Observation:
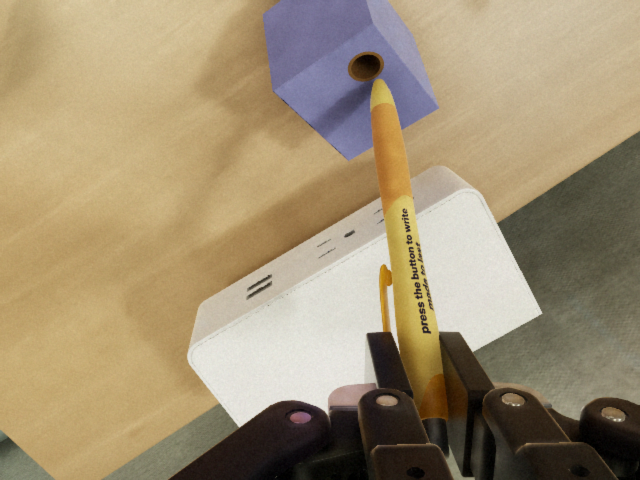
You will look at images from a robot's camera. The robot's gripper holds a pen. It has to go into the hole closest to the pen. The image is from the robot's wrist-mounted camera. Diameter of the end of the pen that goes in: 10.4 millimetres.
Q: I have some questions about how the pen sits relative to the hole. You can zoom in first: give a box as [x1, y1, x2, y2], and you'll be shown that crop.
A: [330, 20, 450, 140]
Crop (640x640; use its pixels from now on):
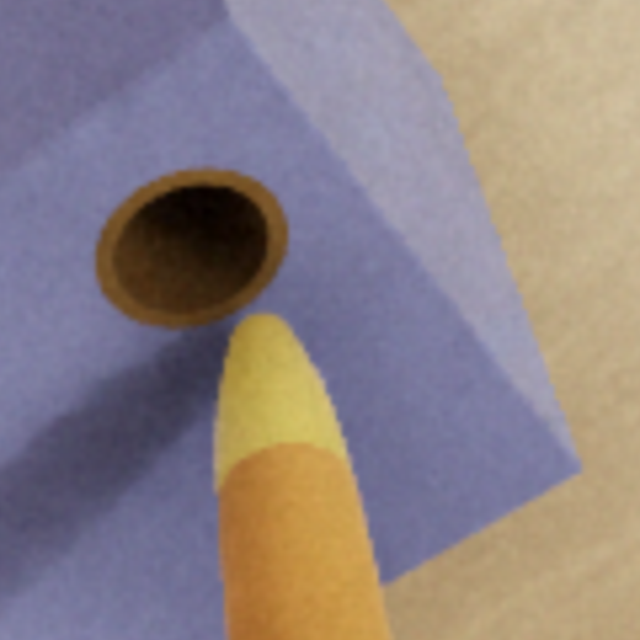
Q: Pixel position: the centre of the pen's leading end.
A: (260, 333)
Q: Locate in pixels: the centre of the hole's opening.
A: (191, 250)
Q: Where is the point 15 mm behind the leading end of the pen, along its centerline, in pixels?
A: (283, 481)
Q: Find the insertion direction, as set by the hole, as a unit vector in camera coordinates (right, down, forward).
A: [-0.13, -0.81, 0.57]
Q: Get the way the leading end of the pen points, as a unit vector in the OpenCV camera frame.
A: [-0.05, -0.82, 0.57]
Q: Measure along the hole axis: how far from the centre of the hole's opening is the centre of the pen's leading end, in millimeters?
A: 3 mm
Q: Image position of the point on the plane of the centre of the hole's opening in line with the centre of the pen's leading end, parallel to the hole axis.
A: (252, 305)
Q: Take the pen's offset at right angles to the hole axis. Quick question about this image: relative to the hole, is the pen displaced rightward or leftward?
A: It's displaced rightward.
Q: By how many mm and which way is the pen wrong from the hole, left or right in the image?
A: 3 mm right
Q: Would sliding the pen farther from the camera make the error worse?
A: Yes
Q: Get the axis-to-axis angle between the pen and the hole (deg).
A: 5
